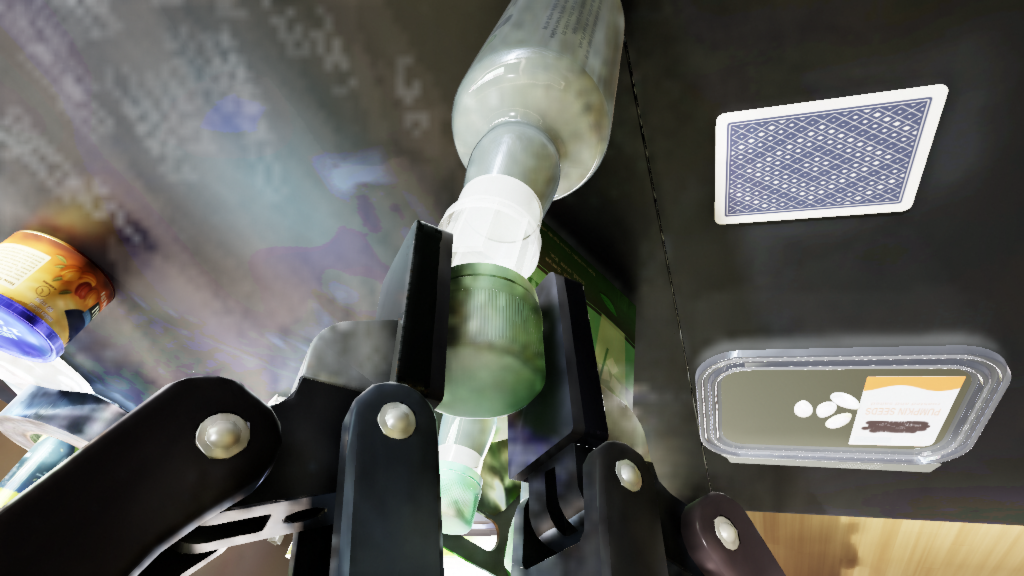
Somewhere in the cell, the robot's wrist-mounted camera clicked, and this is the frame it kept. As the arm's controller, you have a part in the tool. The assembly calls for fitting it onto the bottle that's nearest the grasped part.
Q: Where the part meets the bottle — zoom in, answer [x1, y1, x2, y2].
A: [350, 190, 600, 440]
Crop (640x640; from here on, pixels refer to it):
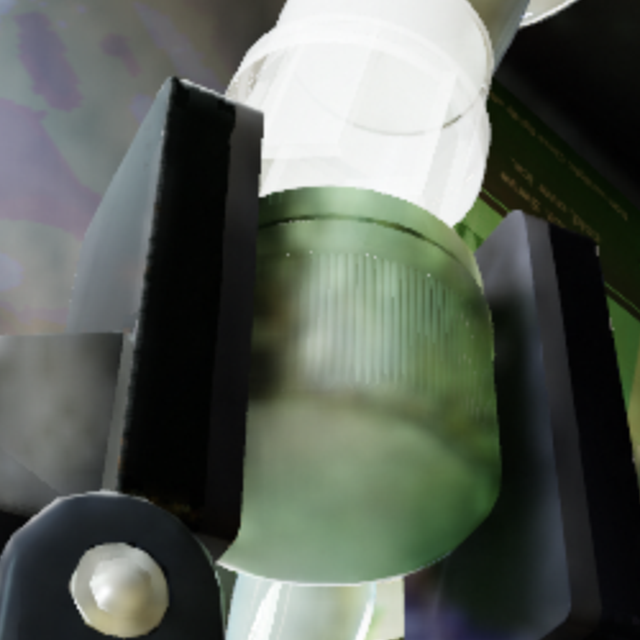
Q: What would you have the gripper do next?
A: Tilt the part's tail end 13° left and 4° away from the camera, pivoting on its leading end. Shift the part 2.4 mm left. Then push it straight on.
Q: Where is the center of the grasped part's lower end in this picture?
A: (330, 295)
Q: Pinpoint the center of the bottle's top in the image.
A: (321, 232)
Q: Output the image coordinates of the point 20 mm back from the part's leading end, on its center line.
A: (327, 501)
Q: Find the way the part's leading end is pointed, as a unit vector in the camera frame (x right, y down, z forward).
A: [-0.03, -0.71, 0.70]
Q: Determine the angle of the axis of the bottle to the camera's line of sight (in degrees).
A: 47°
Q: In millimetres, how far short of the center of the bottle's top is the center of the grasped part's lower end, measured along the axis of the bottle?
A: 5.1 mm
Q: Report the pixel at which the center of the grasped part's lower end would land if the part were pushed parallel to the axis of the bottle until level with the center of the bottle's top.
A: (345, 252)
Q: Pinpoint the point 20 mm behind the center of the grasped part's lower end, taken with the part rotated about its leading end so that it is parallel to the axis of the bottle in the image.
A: (263, 496)
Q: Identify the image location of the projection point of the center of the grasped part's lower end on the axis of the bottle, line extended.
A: (305, 276)
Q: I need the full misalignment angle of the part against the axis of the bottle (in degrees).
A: 13°
